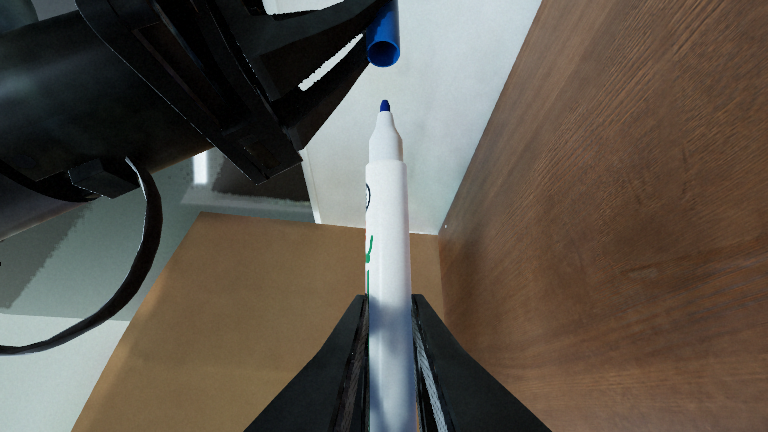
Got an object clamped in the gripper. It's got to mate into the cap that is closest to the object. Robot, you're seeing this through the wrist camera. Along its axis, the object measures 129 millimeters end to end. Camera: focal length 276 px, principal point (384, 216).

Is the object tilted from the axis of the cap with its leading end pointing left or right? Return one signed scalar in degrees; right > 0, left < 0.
-0.9
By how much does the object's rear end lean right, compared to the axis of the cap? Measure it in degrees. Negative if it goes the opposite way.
+0.9
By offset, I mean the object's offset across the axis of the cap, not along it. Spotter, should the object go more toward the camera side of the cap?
No
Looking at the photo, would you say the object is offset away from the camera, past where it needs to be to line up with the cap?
No
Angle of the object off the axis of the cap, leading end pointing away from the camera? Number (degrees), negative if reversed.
-5.6
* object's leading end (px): (384, 99)
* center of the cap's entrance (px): (383, 54)
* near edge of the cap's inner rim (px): (383, 40)
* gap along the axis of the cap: 30.0 mm
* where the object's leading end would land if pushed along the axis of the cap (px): (384, 39)
